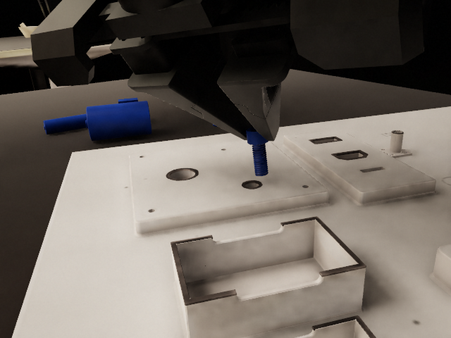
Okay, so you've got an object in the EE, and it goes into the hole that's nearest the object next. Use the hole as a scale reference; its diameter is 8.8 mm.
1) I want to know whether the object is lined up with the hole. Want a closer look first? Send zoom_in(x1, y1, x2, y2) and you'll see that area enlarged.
zoom_in(220, 130, 320, 230)
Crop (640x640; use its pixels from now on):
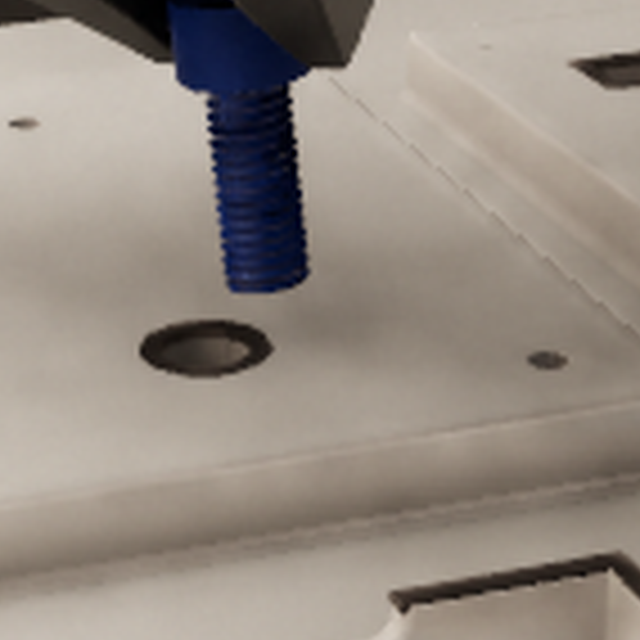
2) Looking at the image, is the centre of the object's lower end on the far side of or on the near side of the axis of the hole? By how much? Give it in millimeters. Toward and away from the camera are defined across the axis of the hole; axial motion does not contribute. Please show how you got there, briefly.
Leading end at [267, 279], hole at [205, 347]
Gap along the axis ≈ 5.4 mm
Pushed straight in, it lands at [268, 330]
Its miss has a component of 15.7 px to the far side
Scale that way ≈ 4.31 px/mm
Offset = 15.7 / 4.31 = 3.6 mm
=> far side, 3.6 mm
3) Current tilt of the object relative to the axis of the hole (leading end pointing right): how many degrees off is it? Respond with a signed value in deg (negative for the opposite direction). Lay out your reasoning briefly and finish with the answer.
Leading end at [267, 279]
20 mm back along its center line: [245, 77]
If it were straight, that would be at [264, 79]
The difference has a component of 18.5 px left
At about 10.86 px/mm, that's 18.5 / 10.86 = 1.7 mm
Its rear end leans asin(1.7 / 20) = 5° that way, so its leading end points right
=> 5
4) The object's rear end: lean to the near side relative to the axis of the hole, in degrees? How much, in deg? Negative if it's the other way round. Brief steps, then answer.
Leading end at [267, 279]
20 mm back along its center line: [245, 77]
If it were straight, that would be at [264, 79]
The difference has a component of 3.4 px to the far side
At about 3.42 px/mm, that's 3.4 / 3.42 = 1.0 mm
Its rear end leans asin(1.0 / 20) = 3° that way, so its leading end points to the near side
=> -3
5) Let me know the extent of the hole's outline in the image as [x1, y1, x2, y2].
[158, 328, 251, 366]
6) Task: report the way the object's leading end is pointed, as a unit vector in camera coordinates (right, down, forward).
[0.13, 0.94, 0.32]
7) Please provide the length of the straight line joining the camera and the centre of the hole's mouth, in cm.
24.1 cm
